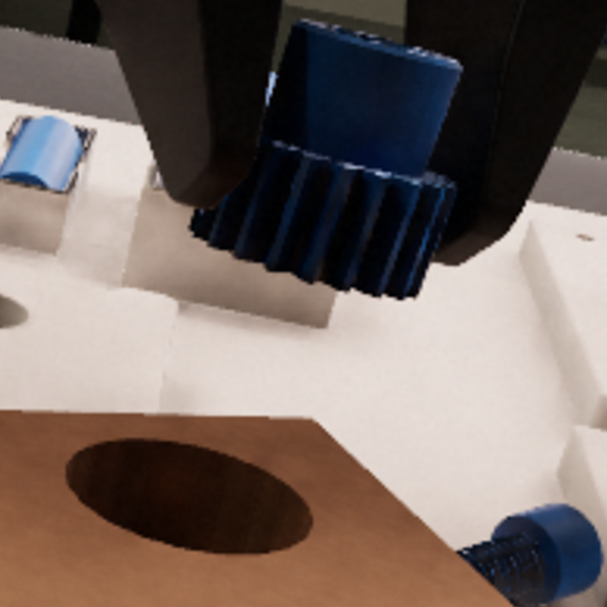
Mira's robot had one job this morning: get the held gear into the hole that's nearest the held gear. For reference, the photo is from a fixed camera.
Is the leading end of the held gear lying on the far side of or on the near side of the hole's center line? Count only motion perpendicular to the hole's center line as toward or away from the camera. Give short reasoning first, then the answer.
Lower end at [302, 261], hole at [188, 493]
Gap along the axis ≈ 23.9 mm
Pushed straight in, it lands at [240, 486]
Its miss has a component of 19.2 px to the far side
Scale that way ≈ 4.13 px/mm
Offset = 19.2 / 4.13 = 4.6 mm
Answer: Far side
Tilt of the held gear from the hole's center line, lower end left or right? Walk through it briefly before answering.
Lower end at [302, 261]
20 mm back along its center line: [377, 46]
If it were straight, that would be at [361, 46]
The difference has a component of 15.5 px right
At about 11.58 px/mm, that's 15.5 / 11.58 = 1.3 mm
Its top leans asin(1.3 / 20) = 4° that way, so its lower end points left
Answer: Left
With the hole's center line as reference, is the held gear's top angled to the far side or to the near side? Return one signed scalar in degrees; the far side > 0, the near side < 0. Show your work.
If it were straight, the held gear would be seen about 74° from end-on
It's seen about 81° from end-on
Its top leans 81 - 74 = 7° to the far side, so its lower end points to the near side
Answer: 7
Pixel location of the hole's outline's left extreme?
[66, 463]
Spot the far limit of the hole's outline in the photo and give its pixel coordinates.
[202, 447]
